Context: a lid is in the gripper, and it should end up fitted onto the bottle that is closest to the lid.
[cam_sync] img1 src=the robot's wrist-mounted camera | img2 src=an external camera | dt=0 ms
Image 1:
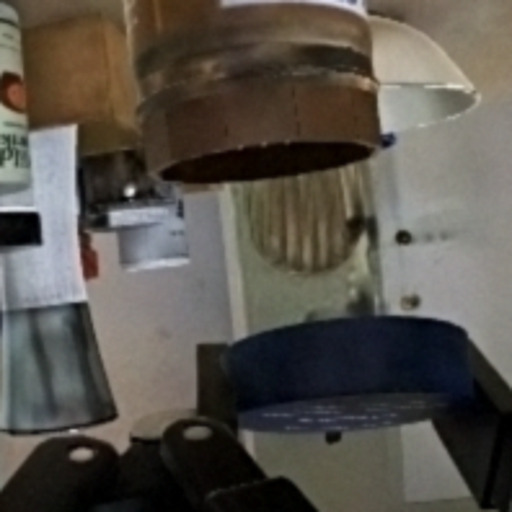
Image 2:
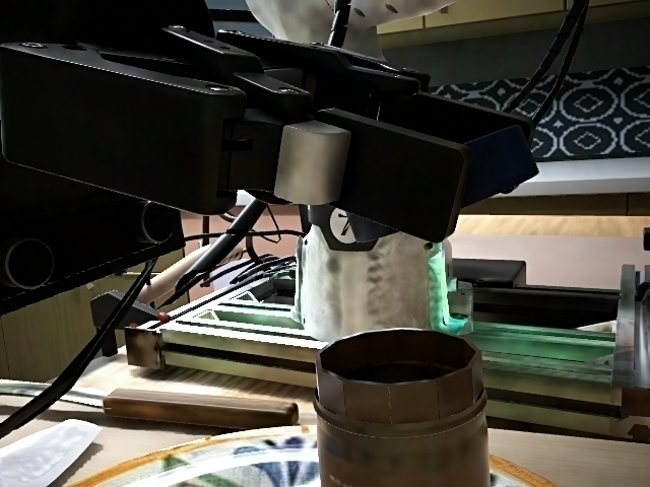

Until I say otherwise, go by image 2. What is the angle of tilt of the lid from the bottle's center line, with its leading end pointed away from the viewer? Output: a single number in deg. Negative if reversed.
-4
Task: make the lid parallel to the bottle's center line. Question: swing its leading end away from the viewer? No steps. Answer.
yes
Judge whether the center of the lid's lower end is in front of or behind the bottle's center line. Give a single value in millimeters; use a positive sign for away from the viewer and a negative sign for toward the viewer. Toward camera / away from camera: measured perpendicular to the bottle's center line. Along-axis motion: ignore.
+7.8
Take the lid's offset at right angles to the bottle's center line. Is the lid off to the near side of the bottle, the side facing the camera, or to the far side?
far
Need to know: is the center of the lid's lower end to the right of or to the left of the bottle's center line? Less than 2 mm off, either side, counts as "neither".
right
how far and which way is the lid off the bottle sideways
14.7 mm right
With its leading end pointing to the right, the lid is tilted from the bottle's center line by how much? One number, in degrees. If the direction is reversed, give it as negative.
+19
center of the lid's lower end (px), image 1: [344, 350]
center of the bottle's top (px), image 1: [265, 165]
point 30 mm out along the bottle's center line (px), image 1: [283, 324]
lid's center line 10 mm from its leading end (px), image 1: [348, 398]
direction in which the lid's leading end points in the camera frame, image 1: [-0.03, -0.96, 0.27]
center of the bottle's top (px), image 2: [395, 352]
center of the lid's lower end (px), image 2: [445, 208]
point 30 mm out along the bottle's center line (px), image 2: [390, 242]
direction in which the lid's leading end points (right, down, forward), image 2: [0.37, 0.93, 0.04]
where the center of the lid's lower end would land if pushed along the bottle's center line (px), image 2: [449, 341]
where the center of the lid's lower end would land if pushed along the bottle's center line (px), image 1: [324, 167]
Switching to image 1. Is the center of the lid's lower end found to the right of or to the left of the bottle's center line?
right
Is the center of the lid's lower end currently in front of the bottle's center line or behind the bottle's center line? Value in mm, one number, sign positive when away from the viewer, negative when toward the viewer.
+12.1
